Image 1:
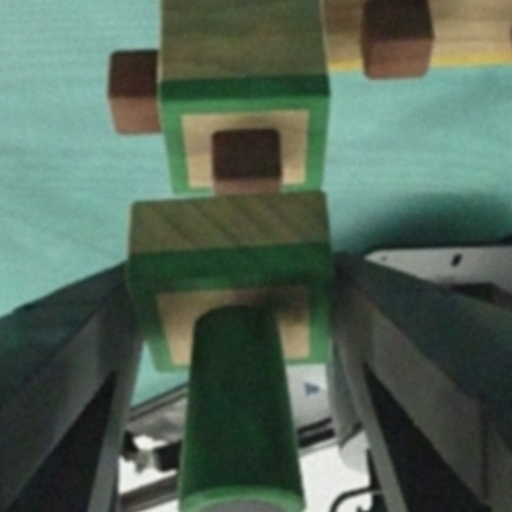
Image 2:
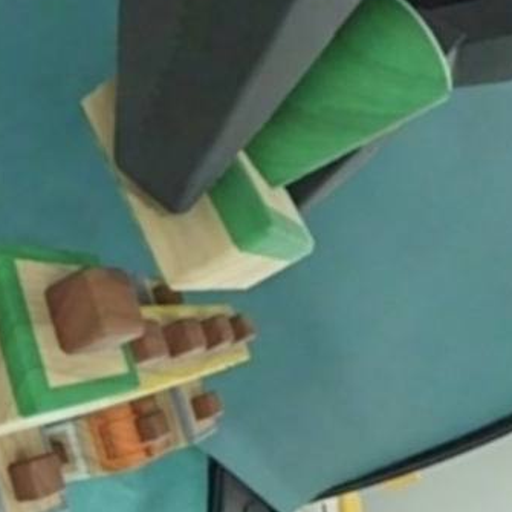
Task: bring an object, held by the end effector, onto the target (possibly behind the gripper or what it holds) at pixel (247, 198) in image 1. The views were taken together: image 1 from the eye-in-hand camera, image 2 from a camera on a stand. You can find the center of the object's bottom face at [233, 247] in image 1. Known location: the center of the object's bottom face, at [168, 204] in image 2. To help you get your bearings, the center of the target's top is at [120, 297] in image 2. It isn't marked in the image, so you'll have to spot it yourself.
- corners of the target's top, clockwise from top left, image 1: [212, 180], [281, 177], [281, 215], [215, 218]
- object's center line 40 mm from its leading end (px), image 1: [240, 469]
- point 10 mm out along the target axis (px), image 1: [249, 244]
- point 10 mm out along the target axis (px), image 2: [166, 273]
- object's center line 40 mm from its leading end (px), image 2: [379, 64]
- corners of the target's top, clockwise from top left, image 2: [87, 262], [128, 266], [150, 329], [110, 333]
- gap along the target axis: 16 mm
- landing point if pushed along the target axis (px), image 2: [95, 248]
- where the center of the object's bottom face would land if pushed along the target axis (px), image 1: [231, 170]
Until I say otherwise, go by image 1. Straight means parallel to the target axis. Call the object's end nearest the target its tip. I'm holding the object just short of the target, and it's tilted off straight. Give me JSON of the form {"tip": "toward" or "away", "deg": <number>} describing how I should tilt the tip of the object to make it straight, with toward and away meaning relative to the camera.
{"tip": "toward", "deg": 3.3}
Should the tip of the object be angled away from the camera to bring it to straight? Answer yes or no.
no
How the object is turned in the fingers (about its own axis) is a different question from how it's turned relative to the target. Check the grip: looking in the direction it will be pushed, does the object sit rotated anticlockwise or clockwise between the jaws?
It sits rotated anticlockwise between the jaws.
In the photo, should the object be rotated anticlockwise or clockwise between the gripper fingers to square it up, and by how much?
It should be rotated 2.0° clockwise between the fingers.
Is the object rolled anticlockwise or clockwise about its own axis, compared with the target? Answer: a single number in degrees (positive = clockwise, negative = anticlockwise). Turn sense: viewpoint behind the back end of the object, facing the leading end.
-2.1
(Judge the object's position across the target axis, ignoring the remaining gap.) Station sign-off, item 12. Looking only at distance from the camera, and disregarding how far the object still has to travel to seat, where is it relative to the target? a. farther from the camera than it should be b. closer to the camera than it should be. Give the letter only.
b
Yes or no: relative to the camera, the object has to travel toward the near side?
No
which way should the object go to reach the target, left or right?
right
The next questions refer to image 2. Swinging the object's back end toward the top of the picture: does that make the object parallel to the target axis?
no
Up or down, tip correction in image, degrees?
Up 3.1°
